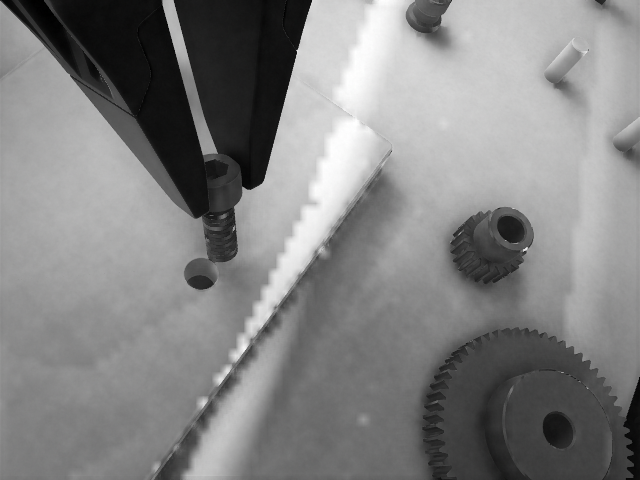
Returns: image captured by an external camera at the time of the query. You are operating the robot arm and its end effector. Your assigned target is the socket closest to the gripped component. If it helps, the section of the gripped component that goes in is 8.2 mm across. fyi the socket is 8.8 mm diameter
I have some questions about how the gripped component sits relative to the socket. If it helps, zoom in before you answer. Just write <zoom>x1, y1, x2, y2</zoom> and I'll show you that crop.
<zoom>150, 170, 330, 350</zoom>
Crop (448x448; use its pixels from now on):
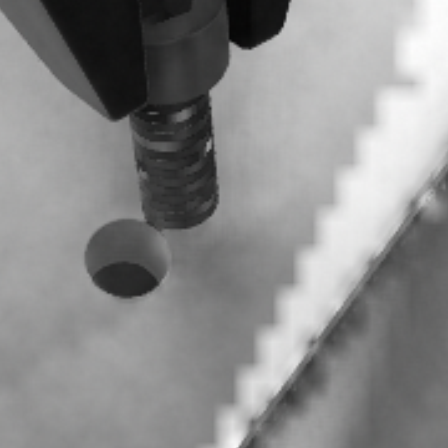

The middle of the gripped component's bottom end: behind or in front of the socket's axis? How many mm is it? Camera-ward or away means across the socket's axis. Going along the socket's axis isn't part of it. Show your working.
Lower end at (180, 204), socket at (128, 258)
Gap along the axis ≈ 6.3 mm
Pushed straight in, it lands at (176, 225)
Its miss has a component of 39.7 px away from the viewer
Scale that way ≈ 8.43 px/mm
Offset = 39.7 / 8.43 = 4.7 mm
Final answer: 4.7 mm behind

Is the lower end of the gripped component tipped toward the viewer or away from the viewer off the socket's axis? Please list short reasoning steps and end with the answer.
Lower end at (180, 204)
20 mm back along its center line: (164, 64)
If it were straight, that would be at (196, 126)
The difference has a component of 63.8 px away from the viewer
At about 9.24 px/mm, that's 63.8 / 9.24 = 6.9 mm
Its top leans asin(6.9 / 20) = 20° that way, so its lower end points toward the viewer
Final answer: toward

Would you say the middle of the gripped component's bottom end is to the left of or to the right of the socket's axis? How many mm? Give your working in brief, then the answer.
Lower end at (180, 204), socket at (128, 258)
Gap along the axis ≈ 6.3 mm
Pushed straight in, it lands at (176, 225)
Its miss has a component of 43.0 px to the right
Scale that way ≈ 9.13 px/mm
Offset = 43.0 / 9.13 = 4.7 mm
Final answer: 4.7 mm right

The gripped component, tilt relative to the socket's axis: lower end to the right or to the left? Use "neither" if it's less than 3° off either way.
right

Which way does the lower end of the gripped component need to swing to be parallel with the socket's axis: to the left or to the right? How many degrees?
11° left

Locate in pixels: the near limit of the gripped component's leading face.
(173, 232)

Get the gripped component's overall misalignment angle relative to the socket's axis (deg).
23
